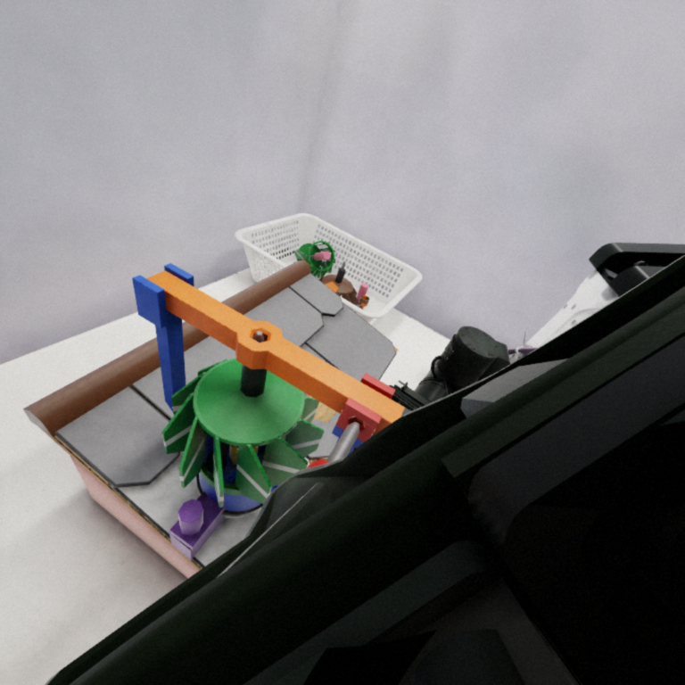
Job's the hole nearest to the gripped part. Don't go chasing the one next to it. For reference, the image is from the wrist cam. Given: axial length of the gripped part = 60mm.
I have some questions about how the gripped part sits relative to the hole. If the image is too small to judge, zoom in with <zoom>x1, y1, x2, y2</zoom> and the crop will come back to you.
<zoom>260, 360, 390, 490</zoom>
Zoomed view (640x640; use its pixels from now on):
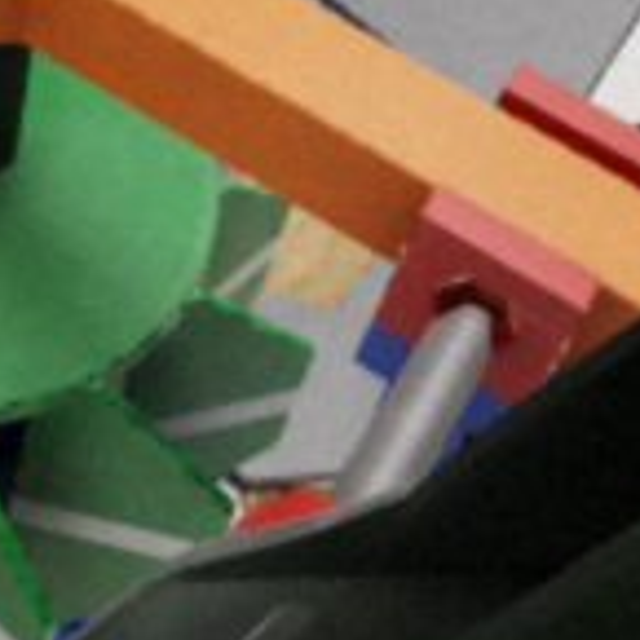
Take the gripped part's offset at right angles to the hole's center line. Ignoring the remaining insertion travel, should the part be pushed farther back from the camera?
Yes.
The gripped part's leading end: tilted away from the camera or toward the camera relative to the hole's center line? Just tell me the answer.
away
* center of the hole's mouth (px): x=473, y=315
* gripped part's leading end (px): x=473, y=319
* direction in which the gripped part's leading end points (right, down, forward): [0.36, -0.36, 0.86]
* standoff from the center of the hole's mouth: 7.9 mm
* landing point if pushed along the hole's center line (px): x=506, y=260
